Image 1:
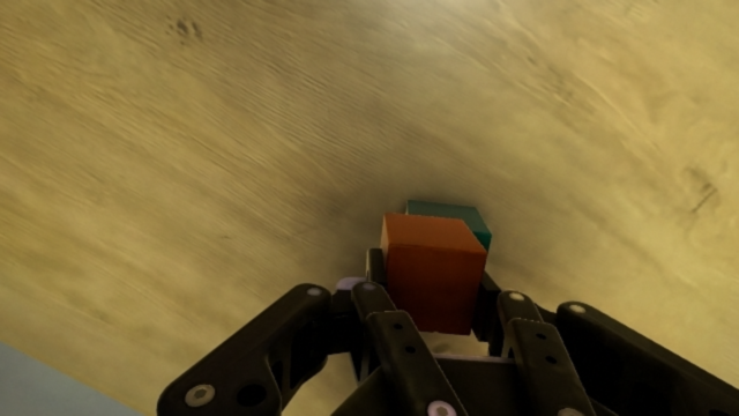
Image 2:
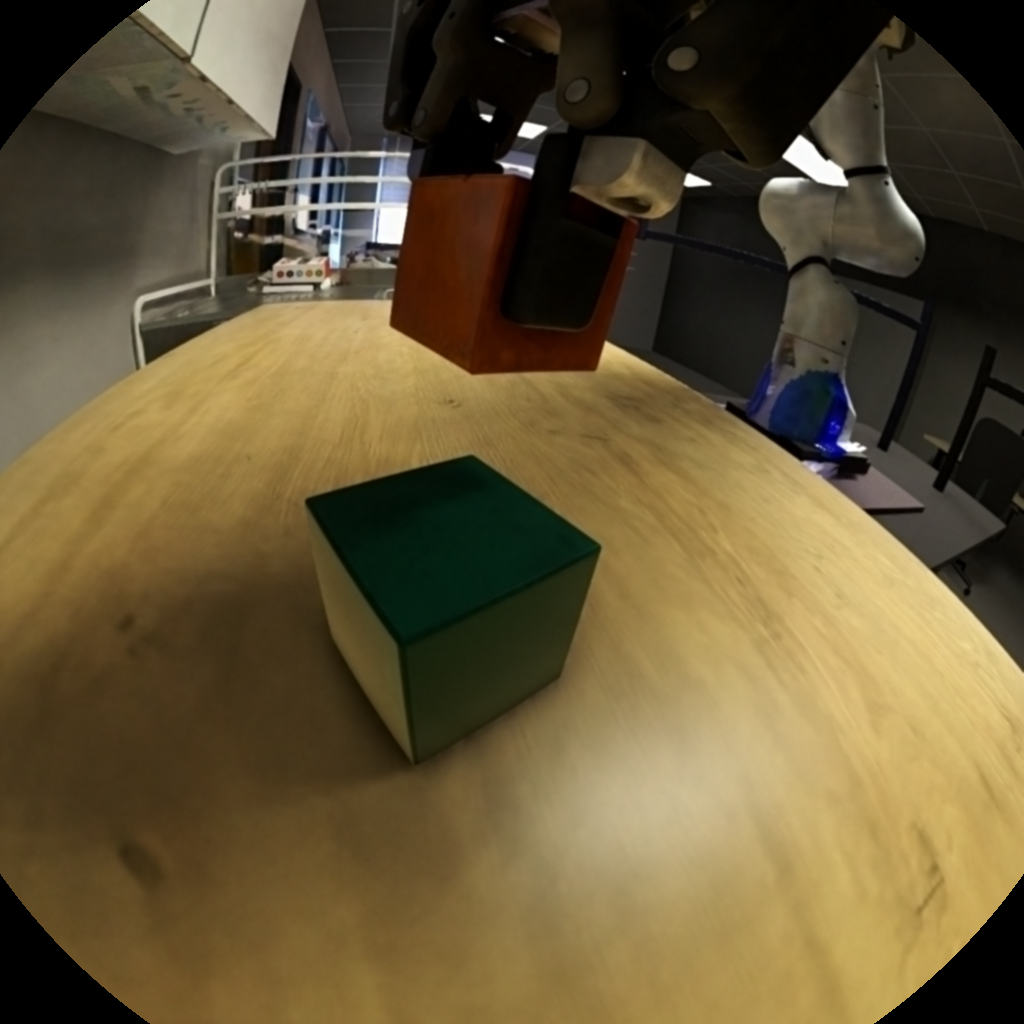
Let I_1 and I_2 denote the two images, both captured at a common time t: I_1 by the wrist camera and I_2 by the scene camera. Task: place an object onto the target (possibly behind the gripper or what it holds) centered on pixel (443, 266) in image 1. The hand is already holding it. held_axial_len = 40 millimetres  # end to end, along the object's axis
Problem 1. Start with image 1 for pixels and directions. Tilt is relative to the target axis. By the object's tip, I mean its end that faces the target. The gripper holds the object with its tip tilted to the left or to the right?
The tip is tilted to the left.
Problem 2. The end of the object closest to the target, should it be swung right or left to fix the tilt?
It should be swung right.
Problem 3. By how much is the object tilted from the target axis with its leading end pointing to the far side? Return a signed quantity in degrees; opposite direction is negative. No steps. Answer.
1
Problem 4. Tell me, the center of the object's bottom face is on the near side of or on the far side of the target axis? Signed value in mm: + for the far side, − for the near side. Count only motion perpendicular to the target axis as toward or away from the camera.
-28
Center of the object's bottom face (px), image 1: (418, 251)
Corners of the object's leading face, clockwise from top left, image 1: (384, 211), (462, 218), (449, 288), (376, 282)
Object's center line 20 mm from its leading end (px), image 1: (423, 269)
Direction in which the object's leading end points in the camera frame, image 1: [0.00, -0.29, 0.96]
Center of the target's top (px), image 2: (446, 519)
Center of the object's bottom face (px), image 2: (490, 346)
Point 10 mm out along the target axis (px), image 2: (448, 480)
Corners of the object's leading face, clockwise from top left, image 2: (387, 327), (502, 327), (597, 373), (471, 377)
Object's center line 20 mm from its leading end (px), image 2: (507, 269)
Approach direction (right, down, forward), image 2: [-0.13, 0.83, 0.54]
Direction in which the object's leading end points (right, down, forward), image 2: [-0.21, 0.80, 0.57]
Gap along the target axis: 32 mm
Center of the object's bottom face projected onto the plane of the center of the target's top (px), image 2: (478, 460)
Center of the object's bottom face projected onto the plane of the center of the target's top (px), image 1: (415, 227)
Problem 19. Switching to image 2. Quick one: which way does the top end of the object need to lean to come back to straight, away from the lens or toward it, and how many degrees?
Away from the lens, 3°
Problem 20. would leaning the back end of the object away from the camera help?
yes
